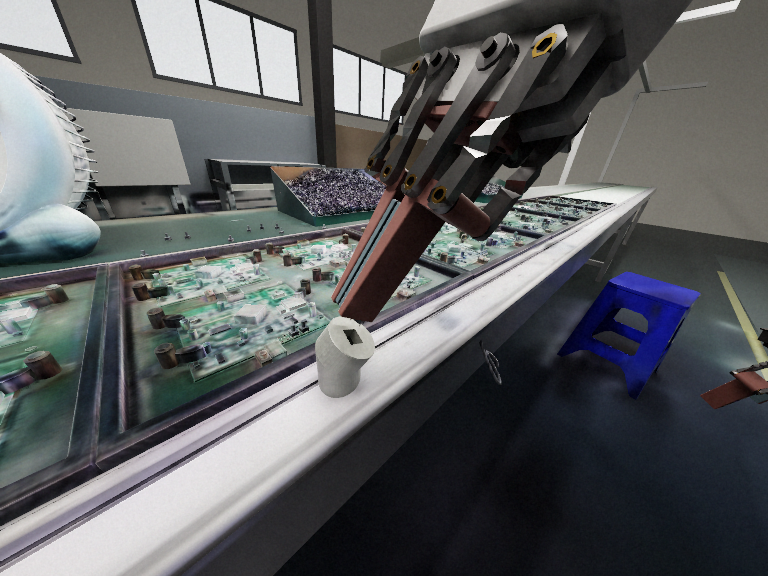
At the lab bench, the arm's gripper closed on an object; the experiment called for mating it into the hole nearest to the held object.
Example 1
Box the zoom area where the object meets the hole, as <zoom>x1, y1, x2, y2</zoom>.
<zoom>310, 280, 410, 380</zoom>
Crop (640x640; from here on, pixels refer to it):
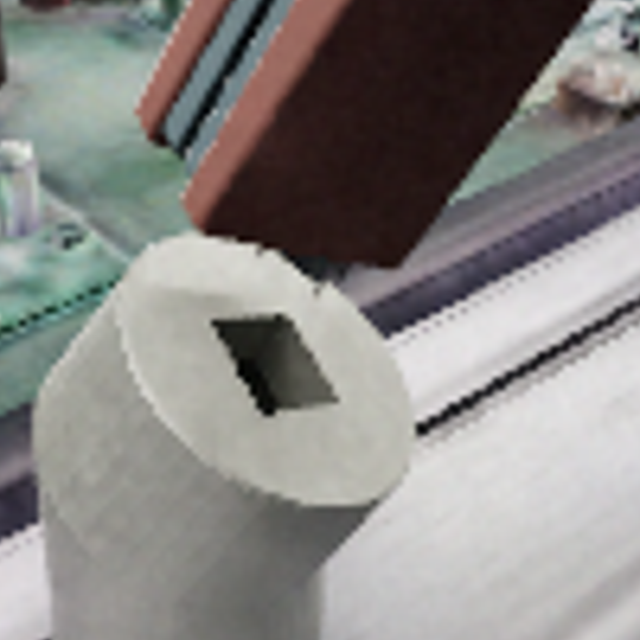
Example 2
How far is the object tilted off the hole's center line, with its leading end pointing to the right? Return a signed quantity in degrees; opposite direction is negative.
9
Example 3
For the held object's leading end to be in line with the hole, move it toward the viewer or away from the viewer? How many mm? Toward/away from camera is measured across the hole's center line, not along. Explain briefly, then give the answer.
Leading end at (299, 268), hole at (275, 361)
Gap along the axis ≈ 6.2 mm
Pushed straight in, it lands at (263, 313)
Its miss has a component of 28.9 px away from the viewer
Scale that way ≈ 6.76 px/mm
Offset = 28.9 / 6.76 = 4.3 mm
Final answer: toward, 4.3 mm
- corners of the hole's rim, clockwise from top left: (209, 319), (288, 313), (341, 403), (262, 414)
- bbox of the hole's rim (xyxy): [209, 313, 341, 414]
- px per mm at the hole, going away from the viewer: 7.0
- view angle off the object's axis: 60°
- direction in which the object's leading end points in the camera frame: [-0.47, 0.82, 0.34]
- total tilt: 10°
